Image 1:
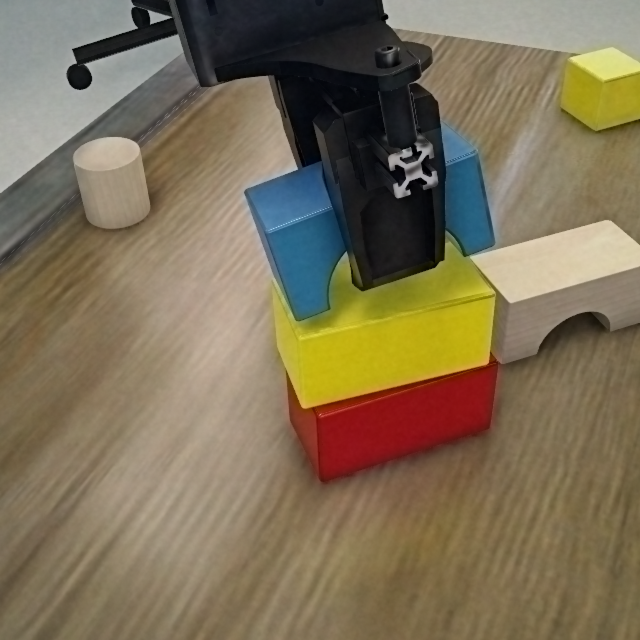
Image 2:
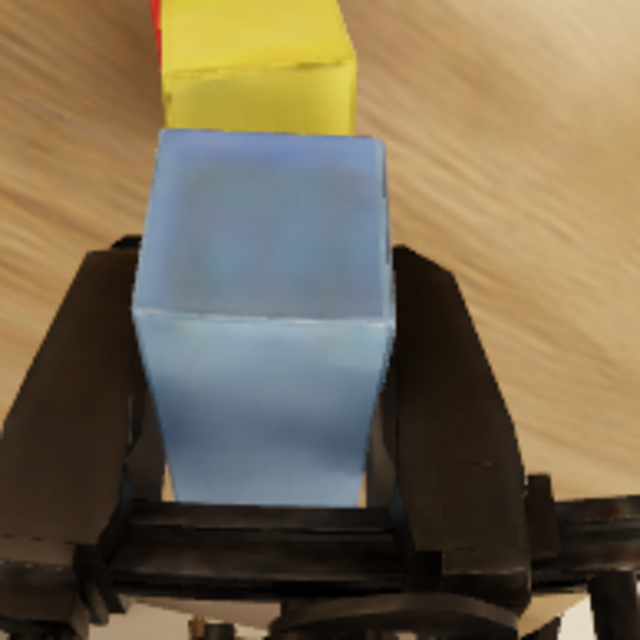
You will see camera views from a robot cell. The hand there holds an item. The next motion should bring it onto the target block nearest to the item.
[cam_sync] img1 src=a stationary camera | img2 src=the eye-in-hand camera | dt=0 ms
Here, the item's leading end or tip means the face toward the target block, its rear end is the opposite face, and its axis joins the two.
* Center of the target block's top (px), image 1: x=381, y=284
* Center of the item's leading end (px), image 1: x=381, y=260
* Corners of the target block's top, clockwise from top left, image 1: x=269, y=276, x=456, y=237, x=498, y=292, x=297, y=338
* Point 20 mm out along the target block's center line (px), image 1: x=382, y=228
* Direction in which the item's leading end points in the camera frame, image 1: [0.27, 0.80, 0.54]
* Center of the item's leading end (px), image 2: x=271, y=263
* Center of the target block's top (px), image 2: x=264, y=226
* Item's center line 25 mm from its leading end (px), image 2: x=265, y=406
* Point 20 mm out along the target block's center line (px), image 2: x=280, y=313
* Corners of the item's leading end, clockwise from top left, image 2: x=159, y=125, x=387, y=134, x=354, y=362, x=187, y=356
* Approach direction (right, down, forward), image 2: [-0.18, -0.52, 0.83]
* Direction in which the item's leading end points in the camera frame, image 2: [0.00, -0.68, 0.73]
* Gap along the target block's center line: 9 mm
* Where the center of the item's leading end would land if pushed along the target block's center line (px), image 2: x=264, y=226
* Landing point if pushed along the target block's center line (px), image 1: x=381, y=284

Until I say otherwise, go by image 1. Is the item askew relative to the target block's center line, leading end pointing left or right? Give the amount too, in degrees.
Right, 14 degrees

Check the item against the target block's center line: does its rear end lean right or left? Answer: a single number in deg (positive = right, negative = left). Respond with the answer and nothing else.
-14

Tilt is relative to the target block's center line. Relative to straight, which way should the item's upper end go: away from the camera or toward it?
Its upper end should go toward the camera.

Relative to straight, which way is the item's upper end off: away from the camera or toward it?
Its upper end is off away from the camera.

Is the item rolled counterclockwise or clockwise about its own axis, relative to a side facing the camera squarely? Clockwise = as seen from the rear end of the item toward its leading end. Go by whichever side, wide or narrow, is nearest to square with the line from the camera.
Counterclockwise

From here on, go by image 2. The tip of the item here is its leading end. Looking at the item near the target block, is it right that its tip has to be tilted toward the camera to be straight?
No

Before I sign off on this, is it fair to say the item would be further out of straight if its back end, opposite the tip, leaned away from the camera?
Yes
